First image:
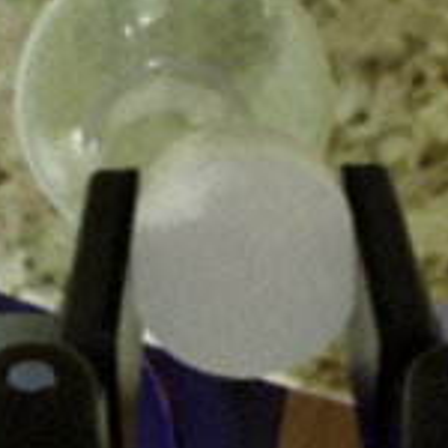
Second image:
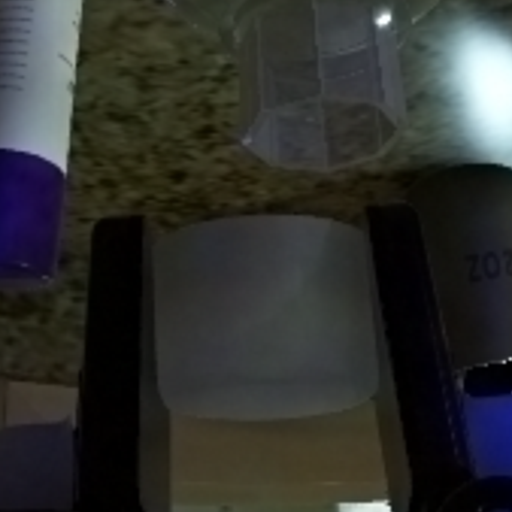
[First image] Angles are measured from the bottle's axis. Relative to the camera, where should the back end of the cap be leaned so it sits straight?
Away from the camera
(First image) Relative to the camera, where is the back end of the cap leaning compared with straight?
Toward the camera
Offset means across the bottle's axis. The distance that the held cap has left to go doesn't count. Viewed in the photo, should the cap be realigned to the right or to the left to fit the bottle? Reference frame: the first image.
Left
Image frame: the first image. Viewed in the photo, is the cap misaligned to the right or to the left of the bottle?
Right
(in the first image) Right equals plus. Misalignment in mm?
9.6 mm
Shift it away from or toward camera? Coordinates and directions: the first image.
Toward
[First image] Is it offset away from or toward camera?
Away
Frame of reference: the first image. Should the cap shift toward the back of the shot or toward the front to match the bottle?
Toward the front
